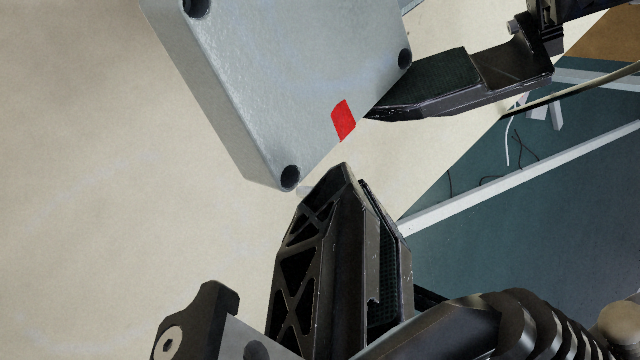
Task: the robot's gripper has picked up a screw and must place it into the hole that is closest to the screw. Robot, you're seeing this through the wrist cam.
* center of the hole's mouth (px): [290, 177]
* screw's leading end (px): [298, 191]
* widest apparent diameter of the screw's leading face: 13 px
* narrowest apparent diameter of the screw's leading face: 8 px
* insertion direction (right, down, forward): [-0.72, -0.24, 0.65]
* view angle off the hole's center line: 46 degrees
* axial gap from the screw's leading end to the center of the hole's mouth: 1.6 mm
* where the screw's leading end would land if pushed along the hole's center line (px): [295, 190]
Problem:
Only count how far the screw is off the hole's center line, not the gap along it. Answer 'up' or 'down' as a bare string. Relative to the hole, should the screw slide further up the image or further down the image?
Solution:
up
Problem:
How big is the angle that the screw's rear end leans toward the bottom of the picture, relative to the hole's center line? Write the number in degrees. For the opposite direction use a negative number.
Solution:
-12
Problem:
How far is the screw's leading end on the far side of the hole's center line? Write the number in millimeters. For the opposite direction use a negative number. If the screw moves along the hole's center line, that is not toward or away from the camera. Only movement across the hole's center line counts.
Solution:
4.6
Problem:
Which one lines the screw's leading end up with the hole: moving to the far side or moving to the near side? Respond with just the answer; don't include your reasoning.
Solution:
near side
